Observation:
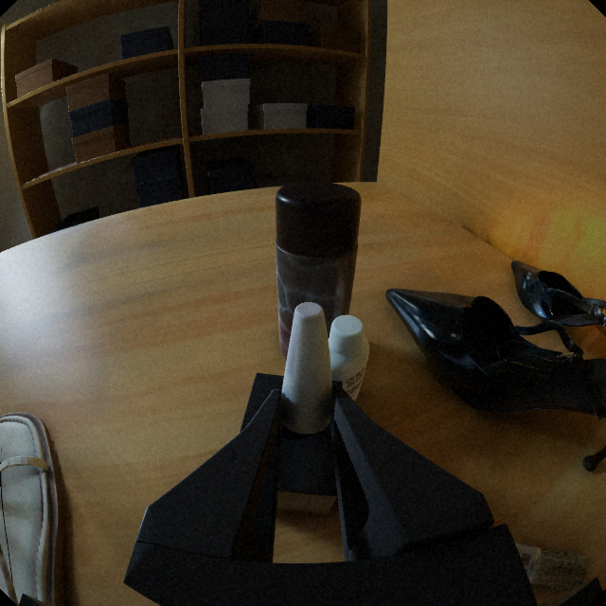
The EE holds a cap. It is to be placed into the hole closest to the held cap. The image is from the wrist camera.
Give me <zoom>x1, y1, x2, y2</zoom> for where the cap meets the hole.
<zoom>170, 260, 400, 490</zoom>
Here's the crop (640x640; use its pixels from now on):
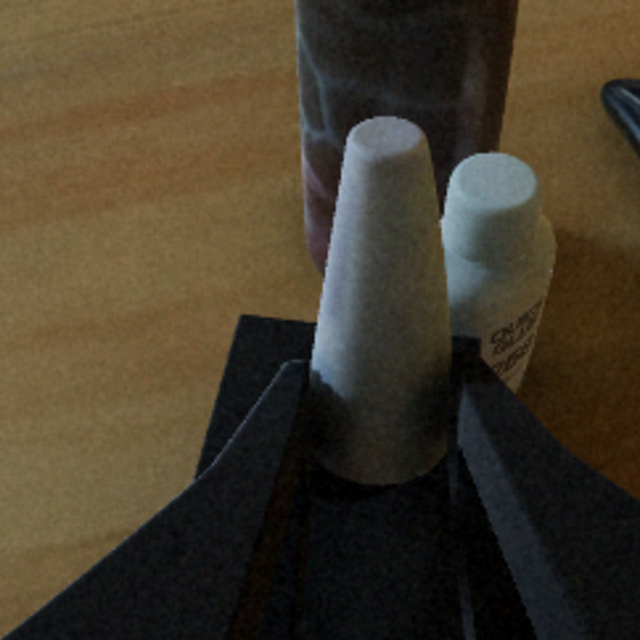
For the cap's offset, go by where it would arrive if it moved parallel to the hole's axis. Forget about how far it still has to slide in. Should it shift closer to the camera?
No
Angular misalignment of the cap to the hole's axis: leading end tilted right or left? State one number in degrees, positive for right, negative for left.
0
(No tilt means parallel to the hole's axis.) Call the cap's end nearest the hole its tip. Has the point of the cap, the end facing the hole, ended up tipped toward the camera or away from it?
Toward the camera
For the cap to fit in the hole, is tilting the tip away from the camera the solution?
Yes
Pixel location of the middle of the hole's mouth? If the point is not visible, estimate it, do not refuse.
[345, 442]
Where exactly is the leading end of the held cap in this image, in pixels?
[377, 429]
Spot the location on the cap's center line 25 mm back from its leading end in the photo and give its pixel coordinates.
[381, 325]
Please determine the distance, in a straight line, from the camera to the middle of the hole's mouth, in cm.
14.0 cm
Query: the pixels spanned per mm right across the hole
5.9
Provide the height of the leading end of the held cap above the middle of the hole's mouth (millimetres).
10
